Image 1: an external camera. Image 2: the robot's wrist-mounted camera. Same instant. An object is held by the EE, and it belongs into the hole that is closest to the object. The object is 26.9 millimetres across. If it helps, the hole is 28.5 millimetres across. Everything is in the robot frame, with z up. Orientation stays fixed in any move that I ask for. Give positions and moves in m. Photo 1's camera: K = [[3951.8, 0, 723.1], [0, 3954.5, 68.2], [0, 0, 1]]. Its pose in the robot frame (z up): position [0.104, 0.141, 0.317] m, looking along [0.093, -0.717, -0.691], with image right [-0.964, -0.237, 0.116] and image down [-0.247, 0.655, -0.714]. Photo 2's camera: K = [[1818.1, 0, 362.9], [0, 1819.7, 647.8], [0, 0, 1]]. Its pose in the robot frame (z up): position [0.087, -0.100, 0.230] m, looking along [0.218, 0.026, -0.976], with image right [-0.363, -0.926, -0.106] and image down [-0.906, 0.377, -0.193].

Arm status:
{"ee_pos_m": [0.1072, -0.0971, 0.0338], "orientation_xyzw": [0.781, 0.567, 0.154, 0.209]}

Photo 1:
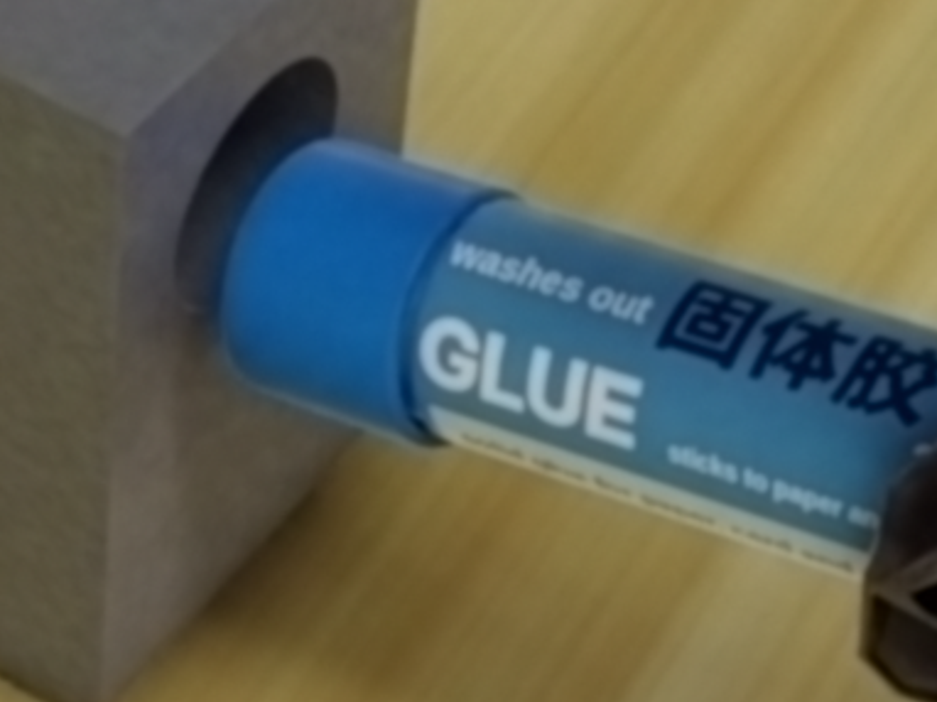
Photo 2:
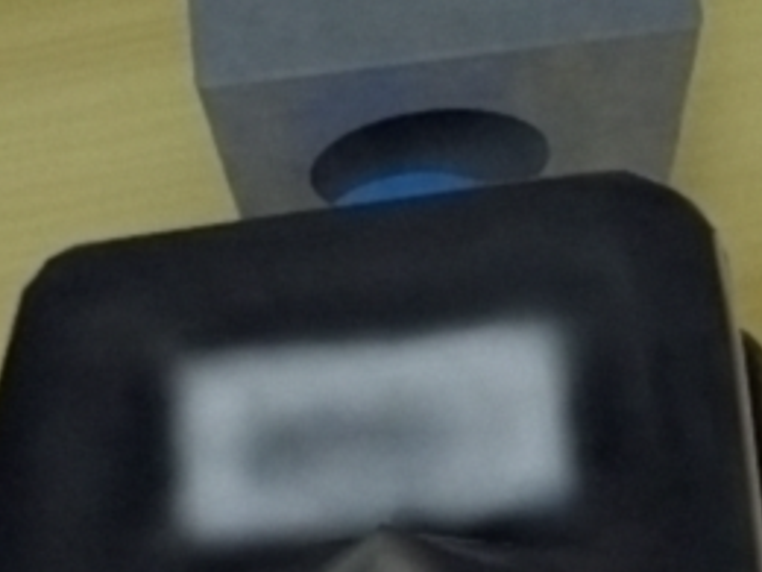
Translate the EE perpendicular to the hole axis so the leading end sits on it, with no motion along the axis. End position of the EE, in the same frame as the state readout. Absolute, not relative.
[0.1065, -0.0995, 0.0388]
